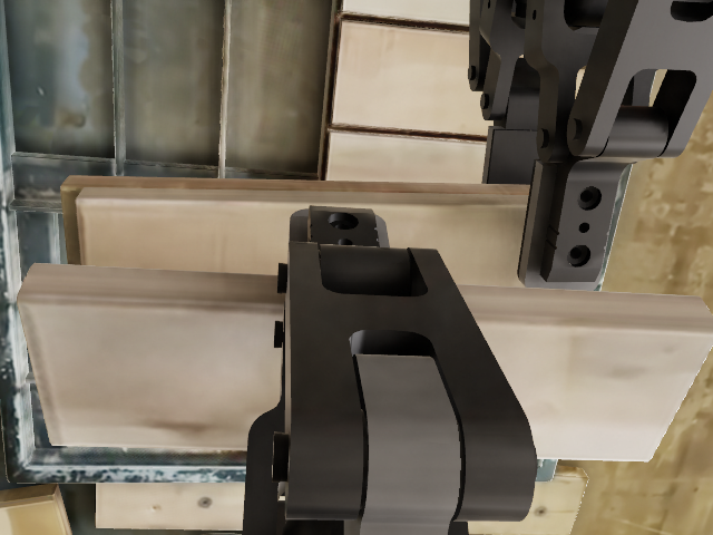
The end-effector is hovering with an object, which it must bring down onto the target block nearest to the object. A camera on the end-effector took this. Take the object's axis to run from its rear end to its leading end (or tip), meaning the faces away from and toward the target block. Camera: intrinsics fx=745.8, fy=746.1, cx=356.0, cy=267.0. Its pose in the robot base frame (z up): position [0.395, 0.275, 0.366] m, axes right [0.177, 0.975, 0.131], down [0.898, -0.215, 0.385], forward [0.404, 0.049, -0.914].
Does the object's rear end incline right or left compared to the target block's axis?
Left

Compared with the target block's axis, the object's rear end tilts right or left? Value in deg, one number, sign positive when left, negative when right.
+8

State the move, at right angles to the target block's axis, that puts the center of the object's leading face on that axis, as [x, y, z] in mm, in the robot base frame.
[-0.2, -2.0, 0.0]

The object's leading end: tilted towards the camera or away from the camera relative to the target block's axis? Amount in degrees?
14 degrees towards

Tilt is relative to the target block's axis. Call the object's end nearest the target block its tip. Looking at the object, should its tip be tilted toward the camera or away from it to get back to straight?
away

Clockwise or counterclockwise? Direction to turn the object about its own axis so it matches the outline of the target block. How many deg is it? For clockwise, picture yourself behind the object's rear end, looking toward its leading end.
1 degree counterclockwise

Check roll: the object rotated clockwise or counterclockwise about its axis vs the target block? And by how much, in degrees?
1 degree clockwise

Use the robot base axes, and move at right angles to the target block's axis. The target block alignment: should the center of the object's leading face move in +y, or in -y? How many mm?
2.0 mm -y

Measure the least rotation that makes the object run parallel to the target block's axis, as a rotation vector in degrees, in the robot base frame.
[-7, -14, 0]
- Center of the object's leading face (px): [369, 353]
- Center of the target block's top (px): [340, 279]
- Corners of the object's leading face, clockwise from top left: [32, 260], [700, 293], [633, 426], [63, 408]
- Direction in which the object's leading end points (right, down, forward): [-0.04, -0.62, 0.78]
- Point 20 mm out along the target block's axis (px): [348, 308]
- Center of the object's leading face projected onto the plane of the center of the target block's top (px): [346, 278]
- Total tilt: 16 degrees
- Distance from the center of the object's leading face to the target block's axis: 2.0 mm
